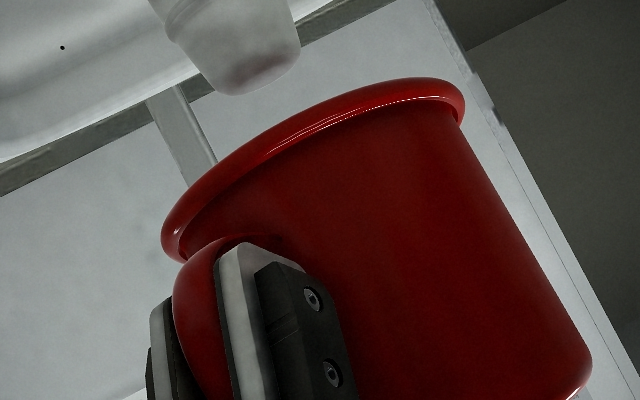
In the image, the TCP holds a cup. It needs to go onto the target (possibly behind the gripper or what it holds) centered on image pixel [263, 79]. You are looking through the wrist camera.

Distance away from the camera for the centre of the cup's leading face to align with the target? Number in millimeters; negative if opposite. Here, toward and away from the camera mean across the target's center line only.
3
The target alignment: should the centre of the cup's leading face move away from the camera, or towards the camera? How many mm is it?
3 mm away
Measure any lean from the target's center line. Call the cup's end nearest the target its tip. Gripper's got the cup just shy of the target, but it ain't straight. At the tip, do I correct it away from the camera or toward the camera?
Toward
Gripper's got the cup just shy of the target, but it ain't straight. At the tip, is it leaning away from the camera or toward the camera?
Away
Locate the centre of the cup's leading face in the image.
[311, 172]
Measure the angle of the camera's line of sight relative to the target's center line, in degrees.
76
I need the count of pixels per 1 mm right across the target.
3.5
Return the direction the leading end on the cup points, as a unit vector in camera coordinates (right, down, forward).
[-0.44, -0.85, 0.27]
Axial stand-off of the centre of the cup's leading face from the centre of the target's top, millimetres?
31 mm
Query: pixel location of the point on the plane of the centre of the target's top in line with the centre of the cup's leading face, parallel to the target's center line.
[262, 76]
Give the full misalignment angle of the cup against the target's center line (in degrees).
13
